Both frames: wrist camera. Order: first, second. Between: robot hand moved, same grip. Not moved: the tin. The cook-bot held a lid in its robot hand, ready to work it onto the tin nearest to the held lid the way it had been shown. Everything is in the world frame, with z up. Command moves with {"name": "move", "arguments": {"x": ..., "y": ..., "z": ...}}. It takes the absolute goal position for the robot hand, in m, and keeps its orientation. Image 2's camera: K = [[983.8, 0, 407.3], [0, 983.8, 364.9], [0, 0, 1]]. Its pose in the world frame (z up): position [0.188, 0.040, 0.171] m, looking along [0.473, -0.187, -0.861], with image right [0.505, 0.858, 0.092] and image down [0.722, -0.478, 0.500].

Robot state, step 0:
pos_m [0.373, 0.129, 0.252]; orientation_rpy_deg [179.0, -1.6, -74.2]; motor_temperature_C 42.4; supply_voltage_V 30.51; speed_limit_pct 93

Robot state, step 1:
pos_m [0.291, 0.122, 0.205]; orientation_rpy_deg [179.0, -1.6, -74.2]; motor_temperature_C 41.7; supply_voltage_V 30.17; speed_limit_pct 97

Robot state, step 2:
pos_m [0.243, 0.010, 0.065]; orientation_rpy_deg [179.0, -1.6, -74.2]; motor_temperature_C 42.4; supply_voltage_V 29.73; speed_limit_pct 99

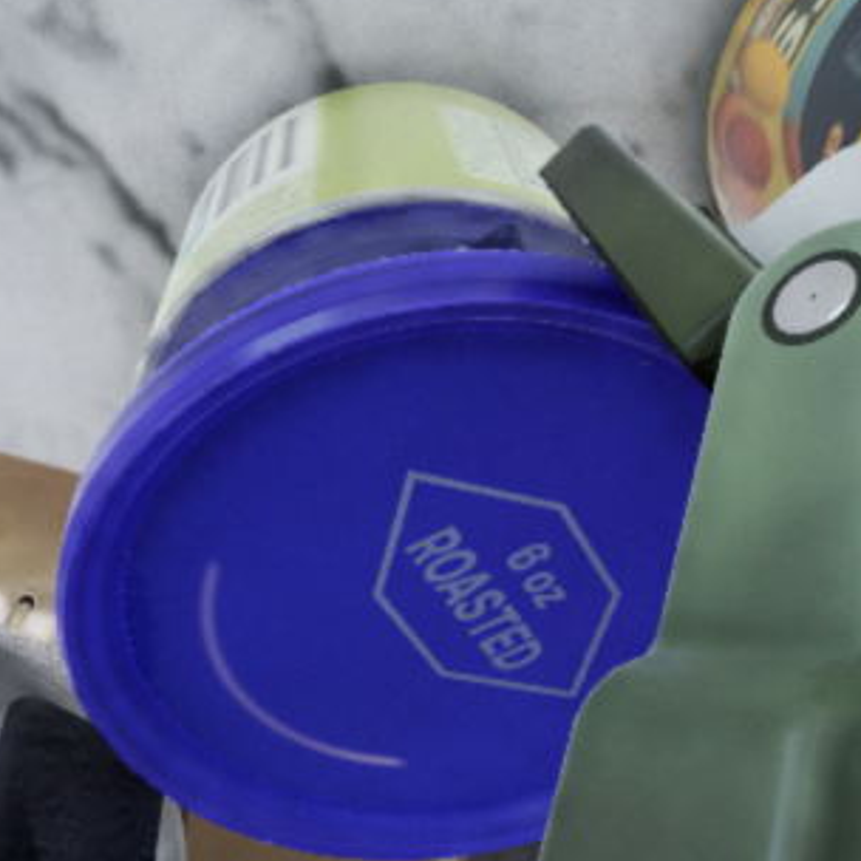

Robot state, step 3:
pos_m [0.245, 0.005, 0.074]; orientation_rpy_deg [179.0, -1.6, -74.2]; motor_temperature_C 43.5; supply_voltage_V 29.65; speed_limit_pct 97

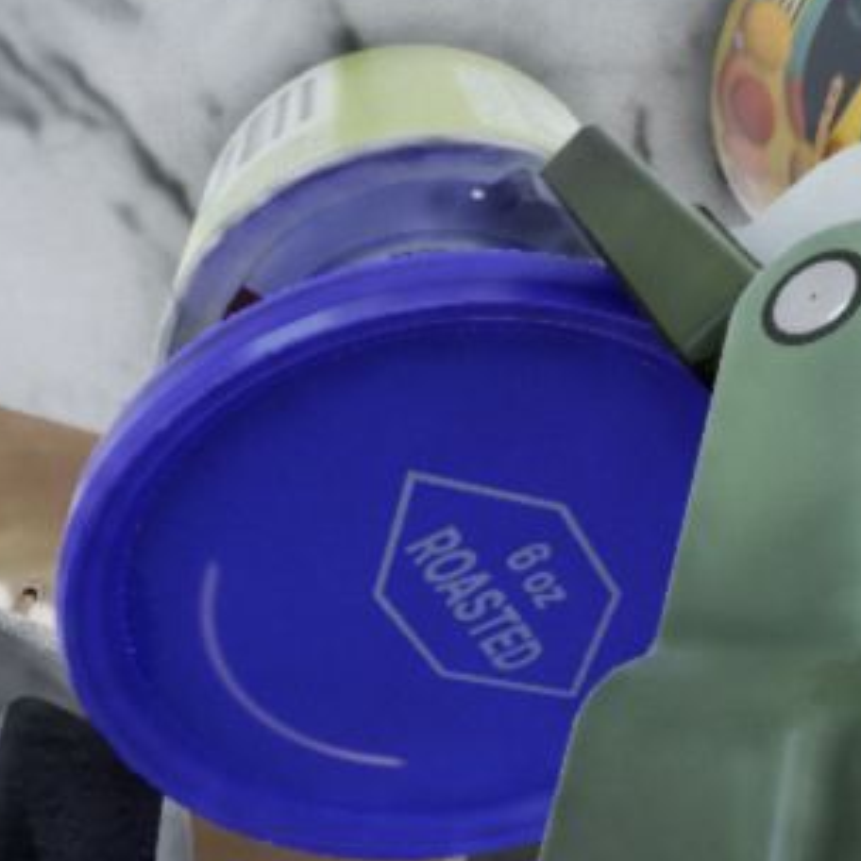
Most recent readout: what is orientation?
[179.0, -1.6, -74.2]

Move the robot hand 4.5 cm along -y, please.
{"name": "move", "arguments": {"x": 0.245, "y": -0.040, "z": 0.074}}
